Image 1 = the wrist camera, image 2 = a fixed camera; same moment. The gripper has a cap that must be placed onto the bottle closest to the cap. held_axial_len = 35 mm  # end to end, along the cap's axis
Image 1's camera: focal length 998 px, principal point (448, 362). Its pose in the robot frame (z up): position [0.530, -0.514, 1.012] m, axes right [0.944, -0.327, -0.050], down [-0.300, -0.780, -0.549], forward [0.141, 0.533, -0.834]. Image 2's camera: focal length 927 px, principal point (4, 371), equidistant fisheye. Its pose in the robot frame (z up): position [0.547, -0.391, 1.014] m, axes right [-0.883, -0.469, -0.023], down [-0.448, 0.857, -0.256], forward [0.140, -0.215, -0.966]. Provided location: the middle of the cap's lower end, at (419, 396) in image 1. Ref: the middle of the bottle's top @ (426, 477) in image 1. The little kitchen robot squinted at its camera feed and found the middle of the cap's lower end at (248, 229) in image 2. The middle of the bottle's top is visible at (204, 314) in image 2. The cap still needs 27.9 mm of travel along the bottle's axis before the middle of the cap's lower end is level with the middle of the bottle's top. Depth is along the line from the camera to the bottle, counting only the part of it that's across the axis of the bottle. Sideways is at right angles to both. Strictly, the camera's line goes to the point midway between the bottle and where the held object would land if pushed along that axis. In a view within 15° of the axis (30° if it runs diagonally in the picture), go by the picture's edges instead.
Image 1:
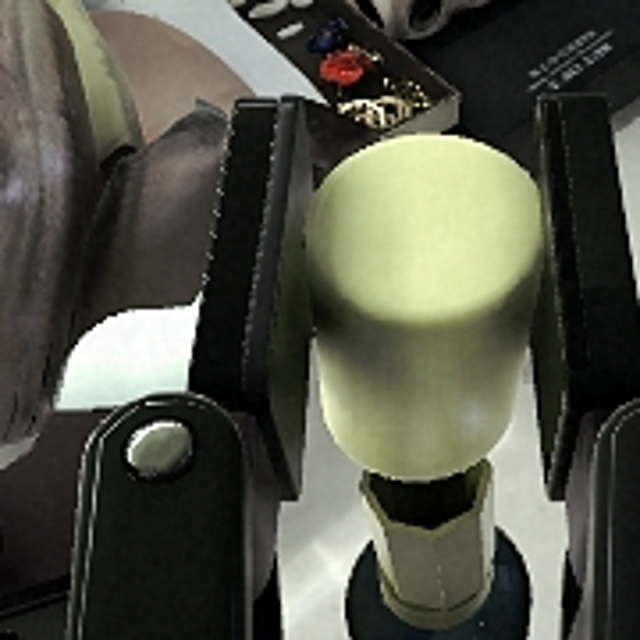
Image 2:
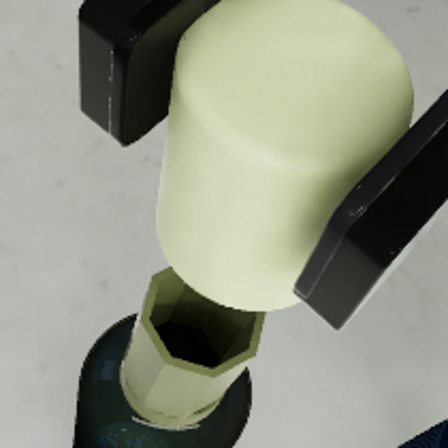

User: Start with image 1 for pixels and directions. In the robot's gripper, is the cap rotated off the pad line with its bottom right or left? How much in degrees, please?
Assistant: 1° left
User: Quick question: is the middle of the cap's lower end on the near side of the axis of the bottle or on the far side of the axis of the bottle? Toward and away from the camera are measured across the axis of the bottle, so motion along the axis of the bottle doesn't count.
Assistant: near side
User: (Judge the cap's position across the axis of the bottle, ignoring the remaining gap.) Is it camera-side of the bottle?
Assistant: Yes.
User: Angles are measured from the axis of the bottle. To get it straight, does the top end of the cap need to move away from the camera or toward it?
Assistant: Away
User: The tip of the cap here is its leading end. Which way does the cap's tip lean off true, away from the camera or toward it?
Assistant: Away
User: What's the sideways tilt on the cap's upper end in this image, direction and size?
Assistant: Right, 4°
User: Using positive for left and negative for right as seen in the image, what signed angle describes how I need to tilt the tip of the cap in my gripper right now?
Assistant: -4°
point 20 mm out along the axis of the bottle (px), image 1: (416, 410)
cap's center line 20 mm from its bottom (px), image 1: (419, 308)
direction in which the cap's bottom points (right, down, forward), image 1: [-0.02, 0.52, 0.85]
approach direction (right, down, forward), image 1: [0.05, 0.55, 0.83]
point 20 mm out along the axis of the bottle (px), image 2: (229, 268)
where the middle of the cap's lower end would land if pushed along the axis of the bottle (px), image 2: (210, 299)
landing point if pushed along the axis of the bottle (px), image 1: (433, 492)
